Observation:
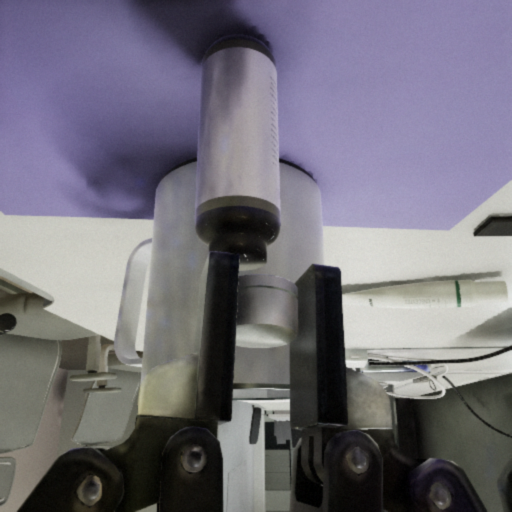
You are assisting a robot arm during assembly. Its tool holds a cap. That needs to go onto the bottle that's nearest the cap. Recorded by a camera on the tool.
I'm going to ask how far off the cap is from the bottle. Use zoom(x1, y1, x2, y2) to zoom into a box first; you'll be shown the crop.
zoom(170, 200, 360, 390)
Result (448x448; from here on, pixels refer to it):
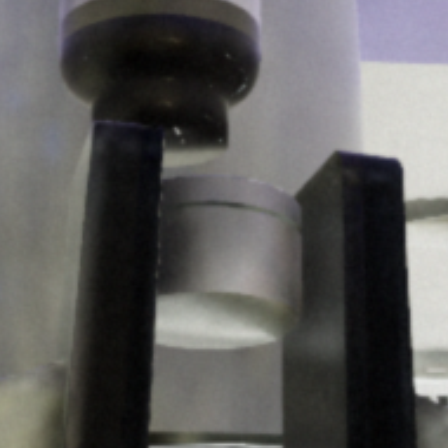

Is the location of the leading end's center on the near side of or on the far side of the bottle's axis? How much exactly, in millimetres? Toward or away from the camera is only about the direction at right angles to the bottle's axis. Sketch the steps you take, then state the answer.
Leading end at (209, 212), bottle at (159, 145)
Gap along the axis ≈ 7.1 mm
Pushed straight on, it lands at (209, 155)
Its miss has a component of 9.2 px to the far side
Scale that way ≈ 2.8 px/mm
Offset = 9.2 / 2.8 = 3.3 mm
Final answer: Far side, 3.3 mm

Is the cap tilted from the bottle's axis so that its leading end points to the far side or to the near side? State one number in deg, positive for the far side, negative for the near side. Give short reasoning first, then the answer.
If it were straight, the cap would be seen about 74° from end-on
It's seen about 67° from end-on
Its back end leans 74 - 67 = 7° to the near side, so its leading end points to the far side
Final answer: +7

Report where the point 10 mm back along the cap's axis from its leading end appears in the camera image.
(208, 294)

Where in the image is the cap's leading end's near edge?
(211, 173)

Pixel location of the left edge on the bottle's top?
(89, 145)

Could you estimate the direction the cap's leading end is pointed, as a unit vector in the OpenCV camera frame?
[0.01, -0.89, 0.46]

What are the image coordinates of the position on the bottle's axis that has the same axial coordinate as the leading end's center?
(158, 204)
